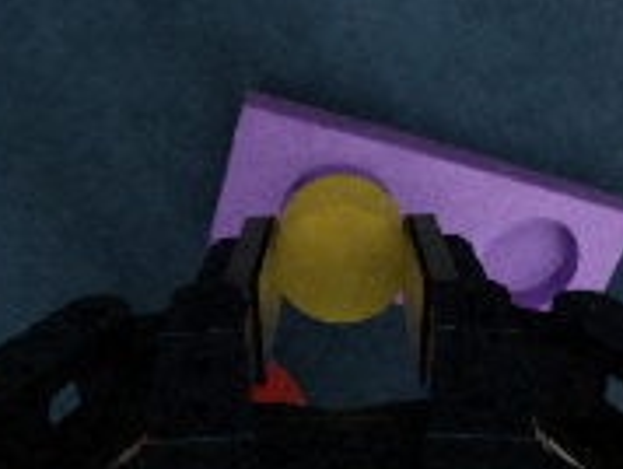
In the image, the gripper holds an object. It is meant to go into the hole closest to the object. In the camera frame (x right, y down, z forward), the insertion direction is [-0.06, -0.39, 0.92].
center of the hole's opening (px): [336, 216]
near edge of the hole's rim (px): [330, 163]
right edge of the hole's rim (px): [393, 209]
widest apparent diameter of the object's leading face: 124 px
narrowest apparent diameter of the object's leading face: 112 px
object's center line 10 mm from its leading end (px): [341, 250]
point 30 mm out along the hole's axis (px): [342, 268]
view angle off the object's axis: 25°
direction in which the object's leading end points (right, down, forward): [0.01, -0.37, 0.93]
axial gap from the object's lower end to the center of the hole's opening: 29.7 mm
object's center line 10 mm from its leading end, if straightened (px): [344, 251]
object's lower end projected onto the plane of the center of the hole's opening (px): [336, 184]
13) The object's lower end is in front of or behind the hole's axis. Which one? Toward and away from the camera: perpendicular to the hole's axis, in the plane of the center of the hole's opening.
in front
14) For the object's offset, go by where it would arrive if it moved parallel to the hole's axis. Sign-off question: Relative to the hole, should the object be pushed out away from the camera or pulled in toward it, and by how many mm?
Out away from the camera, 9.7 mm
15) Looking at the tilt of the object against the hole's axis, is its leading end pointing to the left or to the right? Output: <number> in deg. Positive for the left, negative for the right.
-4
